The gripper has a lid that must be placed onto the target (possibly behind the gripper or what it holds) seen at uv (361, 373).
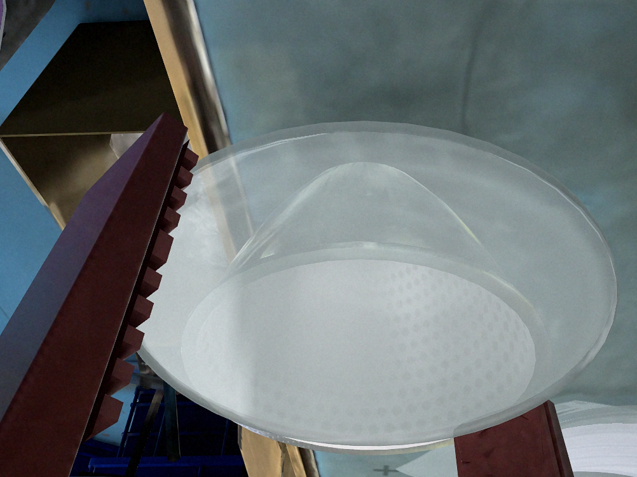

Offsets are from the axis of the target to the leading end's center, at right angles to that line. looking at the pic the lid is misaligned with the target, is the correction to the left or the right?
to the right

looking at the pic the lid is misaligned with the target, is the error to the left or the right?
to the left

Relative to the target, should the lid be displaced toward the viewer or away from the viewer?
Away from the viewer
